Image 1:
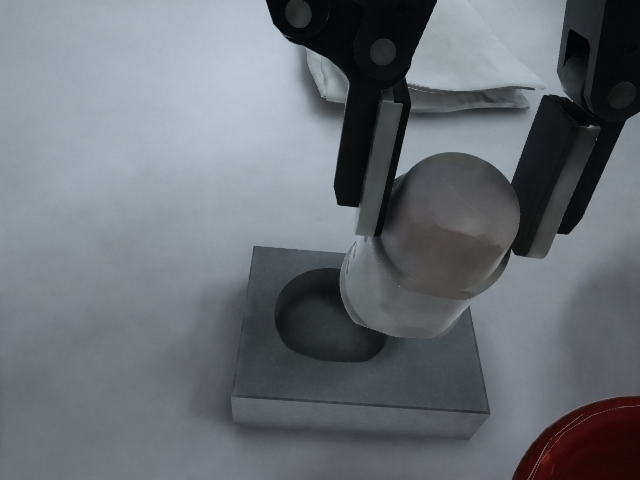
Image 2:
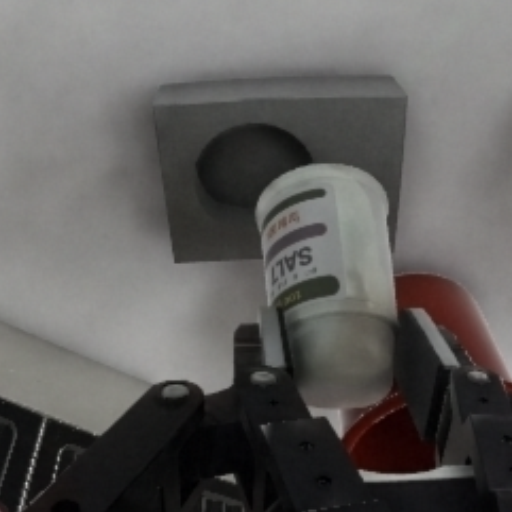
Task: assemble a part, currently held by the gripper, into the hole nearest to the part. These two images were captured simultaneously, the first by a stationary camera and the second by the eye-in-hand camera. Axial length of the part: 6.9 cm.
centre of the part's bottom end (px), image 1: (401, 285)
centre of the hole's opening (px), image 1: (333, 314)
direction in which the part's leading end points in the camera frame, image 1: [-0.08, 0.36, 0.93]
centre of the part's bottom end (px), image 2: (321, 208)
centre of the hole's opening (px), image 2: (254, 180)
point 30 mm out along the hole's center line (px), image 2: (257, 221)
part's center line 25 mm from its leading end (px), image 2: (329, 269)
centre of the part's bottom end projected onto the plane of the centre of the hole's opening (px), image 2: (314, 178)
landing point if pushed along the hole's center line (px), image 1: (389, 319)
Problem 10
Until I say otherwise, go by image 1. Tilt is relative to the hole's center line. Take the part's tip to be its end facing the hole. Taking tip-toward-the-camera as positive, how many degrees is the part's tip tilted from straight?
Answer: -20 degrees
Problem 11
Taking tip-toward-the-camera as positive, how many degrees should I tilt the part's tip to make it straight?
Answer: 20 degrees
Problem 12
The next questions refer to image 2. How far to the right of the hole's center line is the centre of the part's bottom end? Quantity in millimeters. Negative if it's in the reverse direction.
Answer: 22
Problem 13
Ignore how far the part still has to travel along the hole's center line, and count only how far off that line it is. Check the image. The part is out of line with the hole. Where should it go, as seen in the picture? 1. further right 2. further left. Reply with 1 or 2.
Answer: 2
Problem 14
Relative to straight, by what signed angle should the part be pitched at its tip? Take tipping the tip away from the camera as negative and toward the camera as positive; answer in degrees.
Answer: -20°
